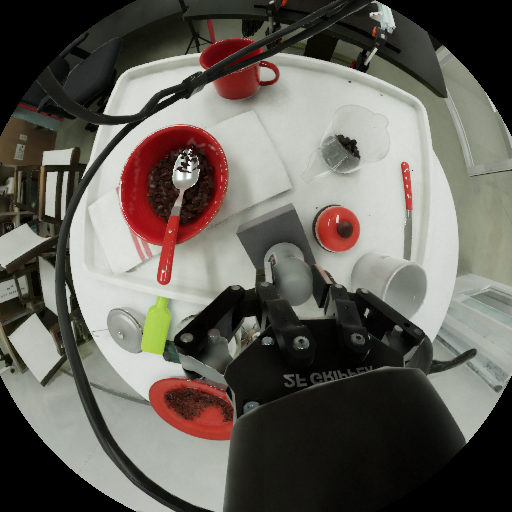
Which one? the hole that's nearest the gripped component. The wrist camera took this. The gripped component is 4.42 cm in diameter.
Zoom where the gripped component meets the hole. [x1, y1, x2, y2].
[210, 200, 360, 350]
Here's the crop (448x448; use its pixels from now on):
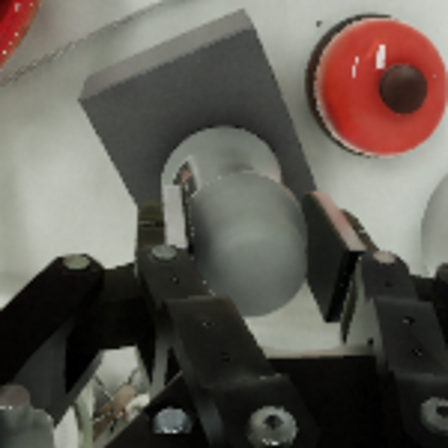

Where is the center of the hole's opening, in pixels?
(222, 181)

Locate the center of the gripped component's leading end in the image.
(221, 184)

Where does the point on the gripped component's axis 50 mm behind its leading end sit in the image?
(243, 242)

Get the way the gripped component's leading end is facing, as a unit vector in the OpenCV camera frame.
[0.00, -0.31, 0.95]

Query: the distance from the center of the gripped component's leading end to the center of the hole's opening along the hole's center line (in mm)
6.5 mm

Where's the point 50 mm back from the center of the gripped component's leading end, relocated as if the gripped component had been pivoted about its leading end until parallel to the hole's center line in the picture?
(233, 267)

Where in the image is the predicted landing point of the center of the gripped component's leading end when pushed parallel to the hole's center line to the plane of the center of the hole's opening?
(220, 176)

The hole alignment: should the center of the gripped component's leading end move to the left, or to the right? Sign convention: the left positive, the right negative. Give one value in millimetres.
-0.6

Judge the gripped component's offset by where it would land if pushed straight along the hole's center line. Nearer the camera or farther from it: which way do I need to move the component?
Farther from it.

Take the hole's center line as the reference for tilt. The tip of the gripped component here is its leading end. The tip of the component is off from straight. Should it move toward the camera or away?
toward
